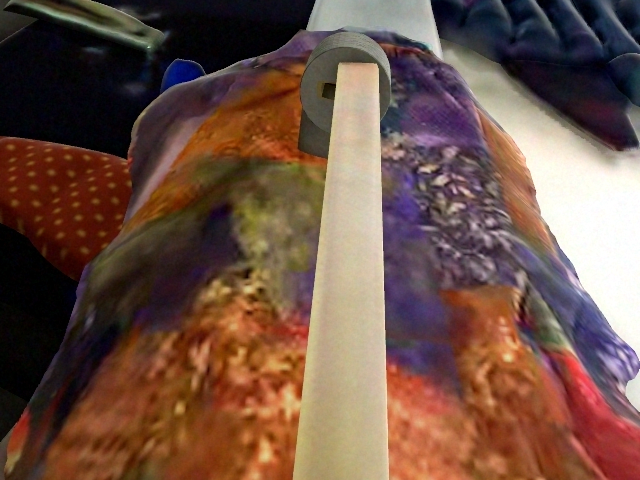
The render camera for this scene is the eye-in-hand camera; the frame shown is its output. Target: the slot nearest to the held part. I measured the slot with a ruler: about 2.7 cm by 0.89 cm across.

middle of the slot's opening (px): [345, 93]
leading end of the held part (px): [358, 64]
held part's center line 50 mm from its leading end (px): [356, 107]
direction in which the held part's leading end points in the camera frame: [0.07, -0.64, 0.77]
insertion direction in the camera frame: [0.09, -0.55, 0.83]
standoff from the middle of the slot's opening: 1.1 mm
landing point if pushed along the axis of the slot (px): [358, 64]
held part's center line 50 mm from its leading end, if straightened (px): [355, 96]
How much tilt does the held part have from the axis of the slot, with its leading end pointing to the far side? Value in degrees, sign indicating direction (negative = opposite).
-6
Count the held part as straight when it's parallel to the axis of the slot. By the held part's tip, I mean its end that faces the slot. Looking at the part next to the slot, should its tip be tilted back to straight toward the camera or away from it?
Its tip should be tilted back away from the camera.
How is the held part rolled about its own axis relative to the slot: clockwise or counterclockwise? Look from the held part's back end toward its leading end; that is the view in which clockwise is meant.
counterclockwise
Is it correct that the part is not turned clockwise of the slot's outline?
Yes
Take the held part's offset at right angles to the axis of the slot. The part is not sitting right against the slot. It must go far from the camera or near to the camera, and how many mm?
Far from the camera, by 17.1 mm.
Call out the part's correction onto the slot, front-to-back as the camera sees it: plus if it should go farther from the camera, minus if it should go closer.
+17.1 mm
